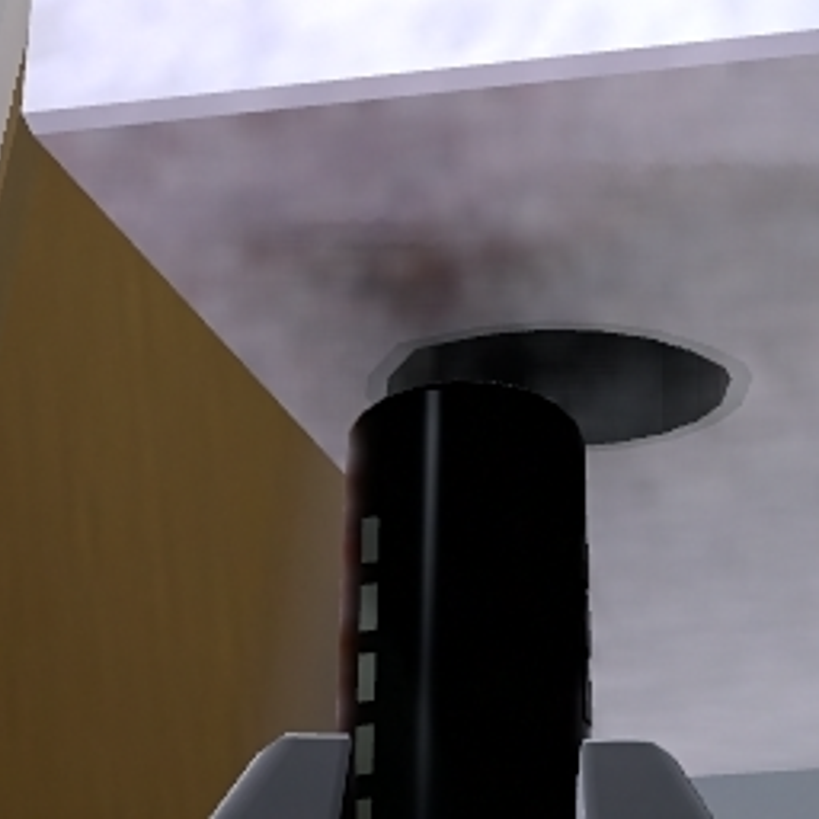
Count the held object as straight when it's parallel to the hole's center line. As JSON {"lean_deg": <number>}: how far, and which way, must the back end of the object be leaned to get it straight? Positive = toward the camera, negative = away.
{"lean_deg": -10}
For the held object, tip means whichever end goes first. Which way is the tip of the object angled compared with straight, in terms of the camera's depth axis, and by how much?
Away from the camera, 10°
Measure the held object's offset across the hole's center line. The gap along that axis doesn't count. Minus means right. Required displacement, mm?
-4 mm
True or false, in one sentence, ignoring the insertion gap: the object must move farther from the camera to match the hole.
True, it must move farther from the camera.
